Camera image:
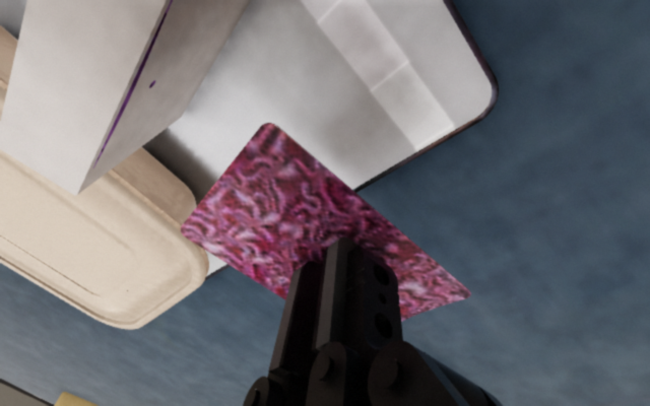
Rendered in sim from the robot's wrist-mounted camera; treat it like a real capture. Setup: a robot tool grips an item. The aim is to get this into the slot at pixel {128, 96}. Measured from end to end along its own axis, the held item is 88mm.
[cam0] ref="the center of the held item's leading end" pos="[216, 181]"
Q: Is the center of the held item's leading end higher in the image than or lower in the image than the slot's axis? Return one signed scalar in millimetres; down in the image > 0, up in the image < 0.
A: 4.9
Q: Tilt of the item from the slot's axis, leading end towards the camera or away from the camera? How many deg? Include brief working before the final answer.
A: If it were straight, the item would be seen about 90° from end-on
It's seen about 91° from end-on
Its tail end leans 91 - 90 = 1° away from the camera, so its leading end points towards the camera
Final answer: towards, 1°
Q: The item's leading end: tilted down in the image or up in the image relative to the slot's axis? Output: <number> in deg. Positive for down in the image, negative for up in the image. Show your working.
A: Leading end at [216, 181]
50 mm back along its center line: [336, 267]
If it were straight, that would be at [337, 267]
The difference has a component of 0.1 px up in the image
At about 2.87 px/mm, that's 0.1 / 2.87 = 0.0 mm
Its tail end leans asin(0.0 / 50) = 0° that way
Final answer: 0
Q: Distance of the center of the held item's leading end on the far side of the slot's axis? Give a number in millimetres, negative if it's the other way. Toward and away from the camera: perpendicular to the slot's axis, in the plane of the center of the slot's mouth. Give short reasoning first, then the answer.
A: Leading end at [216, 181], slot at [128, 96]
Gap along the axis ≈ 34.4 mm
Pushed straight in, it lands at [113, 107]
Its miss has a component of 4.2 px towards the camera
Scale that way ≈ 1.19 px/mm
Offset = 4.2 / 1.19 = 3.5 mm
Final answer: -3.5
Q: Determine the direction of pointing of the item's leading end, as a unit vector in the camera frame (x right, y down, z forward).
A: [-0.76, -0.59, -0.29]
